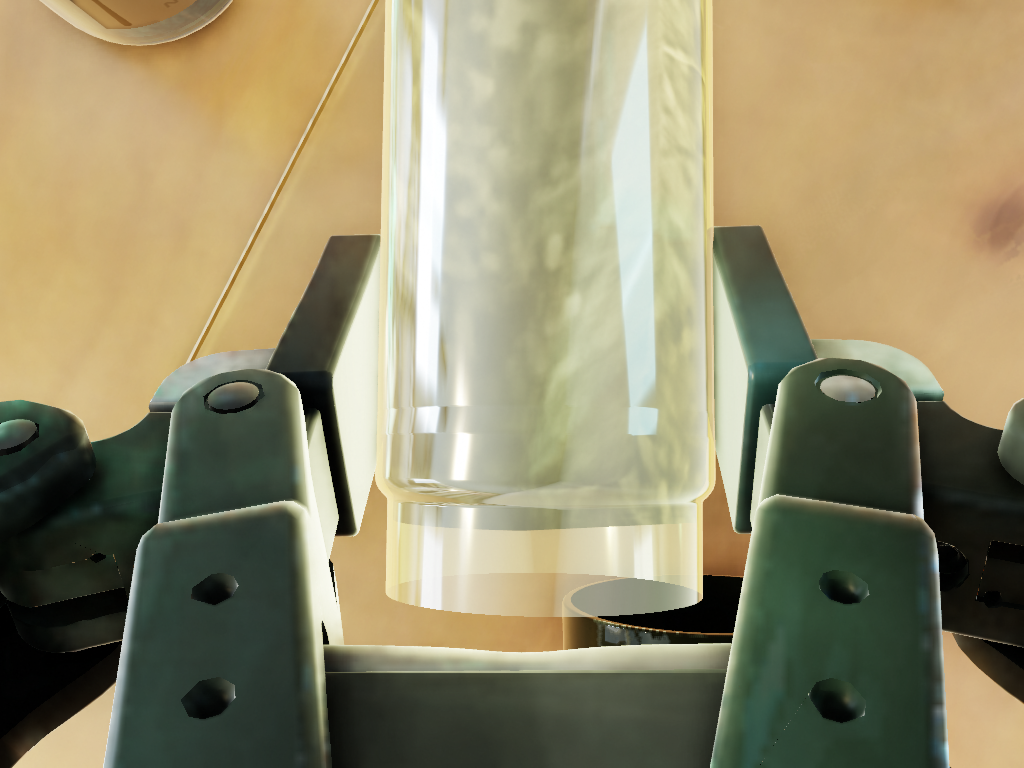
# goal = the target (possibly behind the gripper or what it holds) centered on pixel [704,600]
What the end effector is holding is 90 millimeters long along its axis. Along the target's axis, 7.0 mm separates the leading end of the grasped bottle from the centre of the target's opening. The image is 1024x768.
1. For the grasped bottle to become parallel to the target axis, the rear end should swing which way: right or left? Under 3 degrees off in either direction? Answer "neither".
neither

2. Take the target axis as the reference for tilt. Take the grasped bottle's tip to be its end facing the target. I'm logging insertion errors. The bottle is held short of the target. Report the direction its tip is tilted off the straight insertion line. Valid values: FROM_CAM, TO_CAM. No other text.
TO_CAM

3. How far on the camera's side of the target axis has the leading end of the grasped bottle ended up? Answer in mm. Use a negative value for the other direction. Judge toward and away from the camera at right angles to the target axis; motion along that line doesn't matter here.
29.7

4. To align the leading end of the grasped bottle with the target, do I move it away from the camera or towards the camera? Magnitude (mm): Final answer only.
Away, 29.7 mm

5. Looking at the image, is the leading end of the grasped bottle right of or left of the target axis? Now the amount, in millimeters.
Left, 22.3 mm
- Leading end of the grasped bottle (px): [543, 591]
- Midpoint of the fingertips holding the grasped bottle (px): [545, 290]
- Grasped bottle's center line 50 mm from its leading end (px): [546, 204]
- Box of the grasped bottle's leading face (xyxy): [385, 572, 702, 617]
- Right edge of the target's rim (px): [844, 602]
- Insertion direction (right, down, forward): [0.01, 1.00, -0.01]
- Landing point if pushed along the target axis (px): [543, 646]
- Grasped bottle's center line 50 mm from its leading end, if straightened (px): [540, 198]
